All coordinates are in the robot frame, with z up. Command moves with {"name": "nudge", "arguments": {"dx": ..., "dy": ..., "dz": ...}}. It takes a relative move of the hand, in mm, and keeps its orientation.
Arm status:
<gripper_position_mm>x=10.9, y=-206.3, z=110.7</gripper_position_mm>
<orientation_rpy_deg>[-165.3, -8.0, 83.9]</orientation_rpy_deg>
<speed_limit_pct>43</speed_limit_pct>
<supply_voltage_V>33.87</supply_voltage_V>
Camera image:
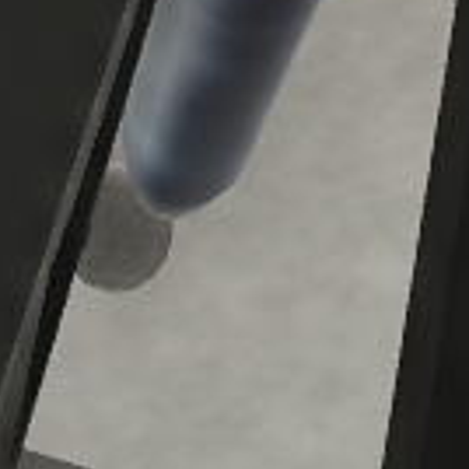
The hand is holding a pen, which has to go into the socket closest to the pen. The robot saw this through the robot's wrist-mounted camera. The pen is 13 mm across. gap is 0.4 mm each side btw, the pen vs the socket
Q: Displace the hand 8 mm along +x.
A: {"name": "nudge", "arguments": {"dx": 8.0, "dy": 0.0, "dz": 0.0}}
